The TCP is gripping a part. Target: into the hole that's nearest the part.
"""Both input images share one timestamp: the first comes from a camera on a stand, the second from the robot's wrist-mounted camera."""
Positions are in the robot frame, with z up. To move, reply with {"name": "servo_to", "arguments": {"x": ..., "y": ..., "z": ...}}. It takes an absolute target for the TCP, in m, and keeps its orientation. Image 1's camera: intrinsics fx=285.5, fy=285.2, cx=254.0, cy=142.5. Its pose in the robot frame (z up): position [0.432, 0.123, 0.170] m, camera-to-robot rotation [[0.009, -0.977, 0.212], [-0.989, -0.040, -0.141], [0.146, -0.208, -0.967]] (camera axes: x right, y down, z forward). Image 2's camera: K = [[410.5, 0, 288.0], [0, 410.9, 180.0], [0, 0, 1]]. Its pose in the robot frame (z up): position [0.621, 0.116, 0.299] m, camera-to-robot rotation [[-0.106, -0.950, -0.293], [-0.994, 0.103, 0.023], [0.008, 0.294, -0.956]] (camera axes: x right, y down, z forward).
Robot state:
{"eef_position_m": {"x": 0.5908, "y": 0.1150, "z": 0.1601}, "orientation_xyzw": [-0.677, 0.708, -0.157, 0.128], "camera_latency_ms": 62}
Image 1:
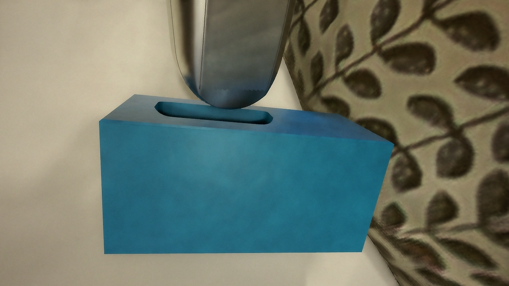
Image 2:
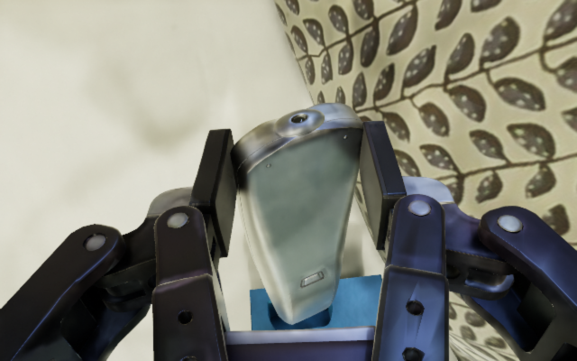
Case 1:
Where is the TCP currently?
{"x": 0.5908, "y": 0.1150, "z": 0.1601}
